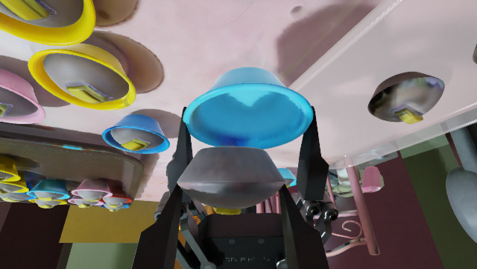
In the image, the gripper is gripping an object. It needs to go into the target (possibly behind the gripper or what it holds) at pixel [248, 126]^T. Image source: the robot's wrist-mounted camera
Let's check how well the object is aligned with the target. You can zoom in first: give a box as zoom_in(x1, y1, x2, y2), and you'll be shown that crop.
zoom_in(120, 40, 340, 260)
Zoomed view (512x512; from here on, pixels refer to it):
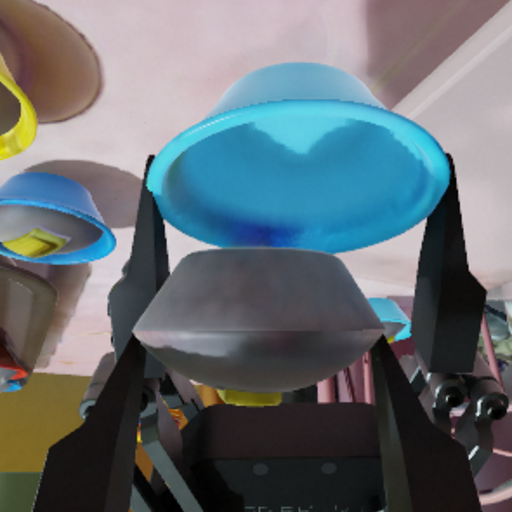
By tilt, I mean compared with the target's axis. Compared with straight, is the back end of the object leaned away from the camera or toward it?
Away from the camera
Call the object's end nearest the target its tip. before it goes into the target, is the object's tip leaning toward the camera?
yes
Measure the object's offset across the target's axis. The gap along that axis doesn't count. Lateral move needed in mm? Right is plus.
9.9 mm
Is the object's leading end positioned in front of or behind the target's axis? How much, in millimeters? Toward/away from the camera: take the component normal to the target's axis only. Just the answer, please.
Behind, 7.2 mm
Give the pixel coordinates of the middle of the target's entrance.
(299, 200)
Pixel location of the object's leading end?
(262, 257)
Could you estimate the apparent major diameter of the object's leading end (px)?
162 px
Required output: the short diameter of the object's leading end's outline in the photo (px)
20 px
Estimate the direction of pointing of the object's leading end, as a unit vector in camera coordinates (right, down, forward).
[0.01, -0.98, 0.19]
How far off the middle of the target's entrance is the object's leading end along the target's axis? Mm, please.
12.6 mm
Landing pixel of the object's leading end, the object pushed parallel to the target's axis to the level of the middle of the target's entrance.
(262, 213)
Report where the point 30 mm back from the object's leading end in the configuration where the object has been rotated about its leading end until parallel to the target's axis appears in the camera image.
(262, 375)
